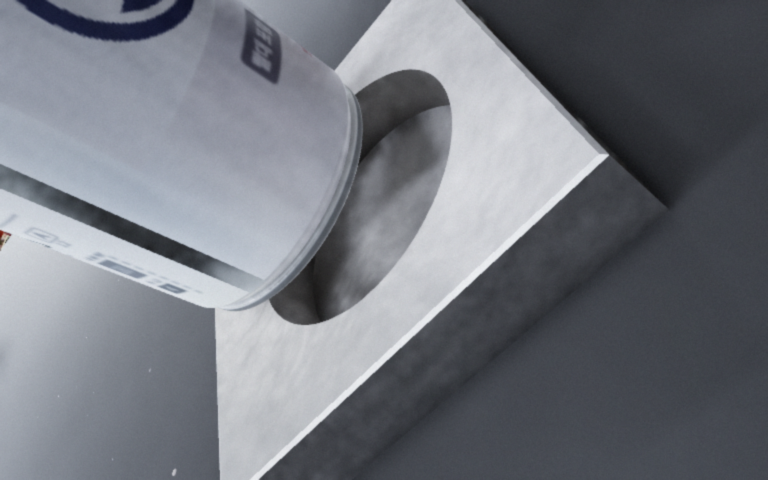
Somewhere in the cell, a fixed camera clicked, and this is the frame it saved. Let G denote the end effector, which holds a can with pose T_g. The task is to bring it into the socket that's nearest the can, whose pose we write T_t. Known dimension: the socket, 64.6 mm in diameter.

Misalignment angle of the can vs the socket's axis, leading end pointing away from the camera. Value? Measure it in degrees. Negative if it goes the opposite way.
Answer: 4
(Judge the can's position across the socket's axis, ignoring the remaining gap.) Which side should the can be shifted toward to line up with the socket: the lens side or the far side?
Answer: the lens side
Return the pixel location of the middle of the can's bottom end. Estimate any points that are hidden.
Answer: [276, 192]
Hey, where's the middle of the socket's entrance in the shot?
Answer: [346, 191]
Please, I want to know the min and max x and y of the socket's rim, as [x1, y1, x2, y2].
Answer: [264, 69, 451, 324]
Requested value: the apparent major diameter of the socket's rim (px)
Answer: 285 px
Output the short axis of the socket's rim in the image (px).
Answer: 138 px
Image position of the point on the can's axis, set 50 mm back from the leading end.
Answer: [58, 72]
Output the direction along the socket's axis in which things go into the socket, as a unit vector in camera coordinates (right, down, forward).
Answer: [0.73, 0.41, 0.55]
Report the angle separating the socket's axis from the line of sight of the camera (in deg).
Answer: 62 degrees
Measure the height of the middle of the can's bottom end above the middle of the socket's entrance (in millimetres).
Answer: 11 mm
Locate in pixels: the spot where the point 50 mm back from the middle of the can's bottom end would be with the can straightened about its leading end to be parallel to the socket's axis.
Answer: [57, 71]
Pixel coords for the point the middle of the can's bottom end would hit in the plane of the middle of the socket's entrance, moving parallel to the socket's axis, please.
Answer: [314, 213]
